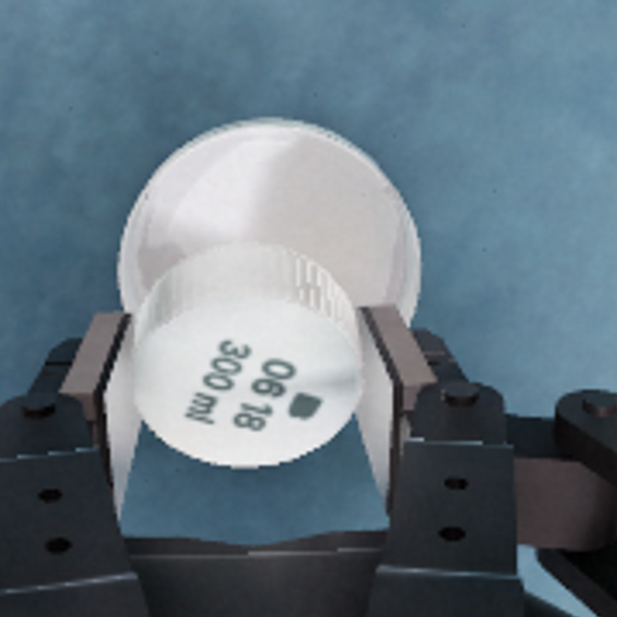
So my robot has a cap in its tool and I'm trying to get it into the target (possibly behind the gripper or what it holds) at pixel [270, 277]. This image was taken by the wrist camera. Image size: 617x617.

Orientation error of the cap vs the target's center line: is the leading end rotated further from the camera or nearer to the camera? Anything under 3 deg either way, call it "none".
nearer
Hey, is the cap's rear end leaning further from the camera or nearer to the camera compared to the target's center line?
further
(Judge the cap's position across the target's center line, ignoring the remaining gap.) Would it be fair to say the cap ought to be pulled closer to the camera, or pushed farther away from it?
pulled
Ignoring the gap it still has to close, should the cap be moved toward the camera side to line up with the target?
Yes
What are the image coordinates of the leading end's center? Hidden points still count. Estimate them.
(245, 329)
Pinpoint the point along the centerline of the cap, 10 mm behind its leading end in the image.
(247, 363)
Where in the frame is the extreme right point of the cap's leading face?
(349, 324)
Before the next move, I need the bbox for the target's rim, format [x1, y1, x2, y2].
[123, 131, 416, 409]
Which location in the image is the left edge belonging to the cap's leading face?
(141, 332)
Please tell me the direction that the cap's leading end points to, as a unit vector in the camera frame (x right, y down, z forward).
[-0.02, -0.49, 0.87]
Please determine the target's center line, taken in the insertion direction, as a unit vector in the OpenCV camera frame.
[0.00, -0.23, 0.97]
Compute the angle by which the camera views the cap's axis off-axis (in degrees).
38
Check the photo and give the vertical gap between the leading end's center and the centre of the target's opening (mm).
11.0
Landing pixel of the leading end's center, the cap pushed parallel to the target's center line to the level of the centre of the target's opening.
(246, 308)
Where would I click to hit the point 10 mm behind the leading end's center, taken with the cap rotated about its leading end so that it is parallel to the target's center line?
(245, 350)
